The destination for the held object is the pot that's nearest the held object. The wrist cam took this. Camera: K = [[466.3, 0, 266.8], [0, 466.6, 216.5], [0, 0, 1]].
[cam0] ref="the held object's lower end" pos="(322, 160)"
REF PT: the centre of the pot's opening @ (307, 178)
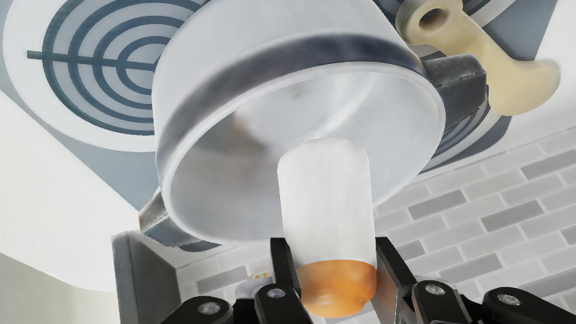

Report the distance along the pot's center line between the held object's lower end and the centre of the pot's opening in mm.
7.6 mm
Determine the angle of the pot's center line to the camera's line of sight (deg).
60
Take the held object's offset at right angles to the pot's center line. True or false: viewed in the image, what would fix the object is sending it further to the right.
False
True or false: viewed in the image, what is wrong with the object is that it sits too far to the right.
True
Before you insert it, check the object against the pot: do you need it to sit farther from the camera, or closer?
Farther
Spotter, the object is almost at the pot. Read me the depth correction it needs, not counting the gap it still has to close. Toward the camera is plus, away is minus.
-21.5 mm
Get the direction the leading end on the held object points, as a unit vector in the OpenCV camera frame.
[-0.03, -0.90, 0.44]
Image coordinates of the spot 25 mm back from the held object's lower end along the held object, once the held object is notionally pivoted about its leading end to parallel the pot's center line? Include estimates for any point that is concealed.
(343, 215)
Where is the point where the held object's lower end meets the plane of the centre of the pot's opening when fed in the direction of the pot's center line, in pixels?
(316, 145)
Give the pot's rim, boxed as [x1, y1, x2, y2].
[171, 73, 438, 244]
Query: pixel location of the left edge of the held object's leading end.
(280, 167)
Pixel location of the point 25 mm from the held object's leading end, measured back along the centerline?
(327, 219)
